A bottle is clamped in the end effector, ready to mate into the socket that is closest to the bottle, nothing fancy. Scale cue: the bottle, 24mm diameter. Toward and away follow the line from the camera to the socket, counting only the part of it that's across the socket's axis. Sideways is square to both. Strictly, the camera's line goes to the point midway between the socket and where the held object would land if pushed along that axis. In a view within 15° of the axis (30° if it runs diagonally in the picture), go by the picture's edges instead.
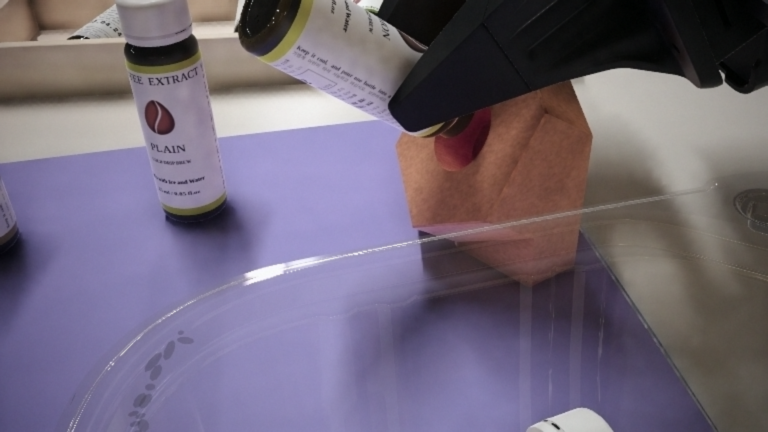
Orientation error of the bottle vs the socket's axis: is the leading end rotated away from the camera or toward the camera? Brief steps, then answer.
If it were straight, the bottle would be seen about 53° from end-on
It's seen about 50° from end-on
Its rear end leans 53 - 50 = 3° toward the camera, so its leading end points away from the camera
Final answer: away
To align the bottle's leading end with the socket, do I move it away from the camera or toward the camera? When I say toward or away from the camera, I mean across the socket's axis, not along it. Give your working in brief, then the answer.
Leading end at [455, 112], socket at [461, 131]
Gap along the axis ≈ 5.9 mm
Pushed straight in, it lands at [470, 119]
Its miss has a component of 2.7 px toward the camera
Scale that way ≈ 2.01 px/mm
Offset = 2.7 / 2.01 = 1.3 mm
Final answer: away
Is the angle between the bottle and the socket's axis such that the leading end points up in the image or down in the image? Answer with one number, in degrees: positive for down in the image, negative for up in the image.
4
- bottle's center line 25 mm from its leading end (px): [395, 79]
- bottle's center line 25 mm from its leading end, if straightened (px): [390, 83]
